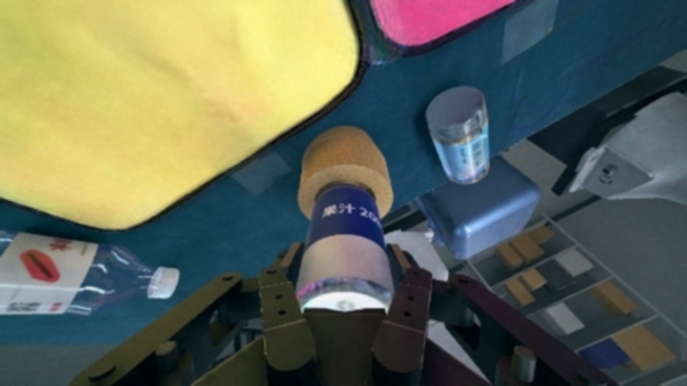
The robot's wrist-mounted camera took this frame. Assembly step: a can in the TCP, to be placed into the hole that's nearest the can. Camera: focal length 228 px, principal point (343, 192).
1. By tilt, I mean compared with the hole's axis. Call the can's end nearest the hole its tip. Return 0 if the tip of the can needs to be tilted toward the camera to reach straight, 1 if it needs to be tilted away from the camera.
0
